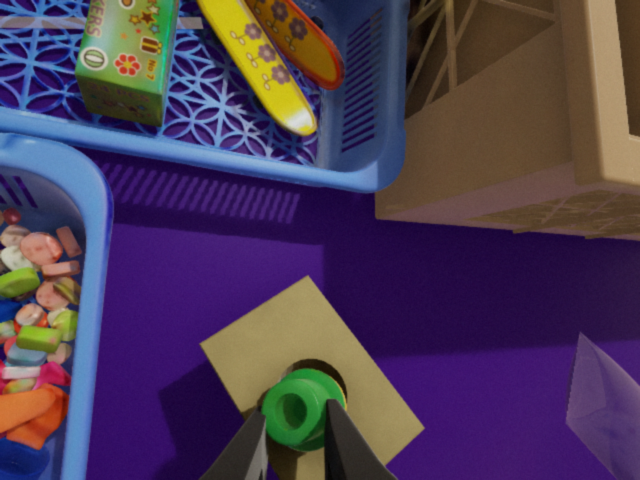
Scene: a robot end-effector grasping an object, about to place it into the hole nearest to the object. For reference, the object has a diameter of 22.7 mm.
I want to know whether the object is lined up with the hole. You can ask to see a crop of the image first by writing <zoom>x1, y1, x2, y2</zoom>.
<zoom>200, 260, 420, 480</zoom>
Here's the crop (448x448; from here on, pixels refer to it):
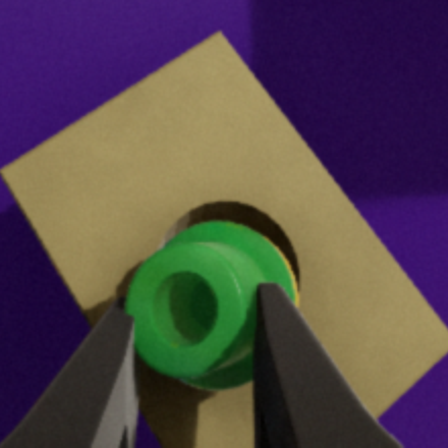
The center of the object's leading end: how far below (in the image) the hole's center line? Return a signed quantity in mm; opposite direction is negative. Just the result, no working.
4.0
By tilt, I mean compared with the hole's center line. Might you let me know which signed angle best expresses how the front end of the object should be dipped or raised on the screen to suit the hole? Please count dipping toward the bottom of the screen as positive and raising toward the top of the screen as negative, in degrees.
+7.4°
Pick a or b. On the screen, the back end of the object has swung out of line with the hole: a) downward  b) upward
a
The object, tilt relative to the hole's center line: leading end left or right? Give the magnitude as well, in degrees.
right, 14.6 deg
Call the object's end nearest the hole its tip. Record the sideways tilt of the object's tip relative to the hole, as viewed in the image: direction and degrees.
Right, 14.6°
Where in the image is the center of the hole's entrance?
[226, 277]
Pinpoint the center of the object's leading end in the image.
[227, 300]
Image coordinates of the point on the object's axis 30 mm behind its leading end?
[186, 308]
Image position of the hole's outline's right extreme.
[300, 278]
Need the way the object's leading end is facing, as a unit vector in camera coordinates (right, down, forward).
[0.15, 0.36, 0.92]
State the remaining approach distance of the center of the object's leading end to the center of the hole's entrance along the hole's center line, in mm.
Can't tell exactly from nearly end-on: about 0 to 15 mm. A look from the side would help.
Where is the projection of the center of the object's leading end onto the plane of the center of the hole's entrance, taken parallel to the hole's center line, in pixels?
[225, 303]
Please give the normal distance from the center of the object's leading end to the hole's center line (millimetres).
4.0 mm
